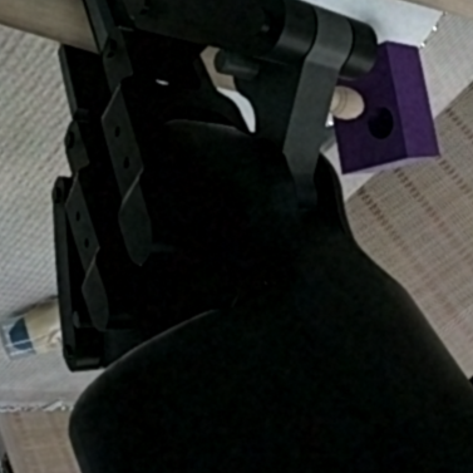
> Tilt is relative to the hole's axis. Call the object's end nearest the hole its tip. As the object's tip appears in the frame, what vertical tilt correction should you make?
Tip tilted up
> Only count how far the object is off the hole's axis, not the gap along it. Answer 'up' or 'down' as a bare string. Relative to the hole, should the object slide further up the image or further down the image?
down
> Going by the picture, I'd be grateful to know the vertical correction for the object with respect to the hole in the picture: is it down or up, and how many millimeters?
Down, 6.6 mm
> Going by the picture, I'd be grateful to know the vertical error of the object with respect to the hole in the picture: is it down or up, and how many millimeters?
Up, 6.6 mm
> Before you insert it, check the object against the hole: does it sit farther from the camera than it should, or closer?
Closer
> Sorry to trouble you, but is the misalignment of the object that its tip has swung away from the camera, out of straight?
No
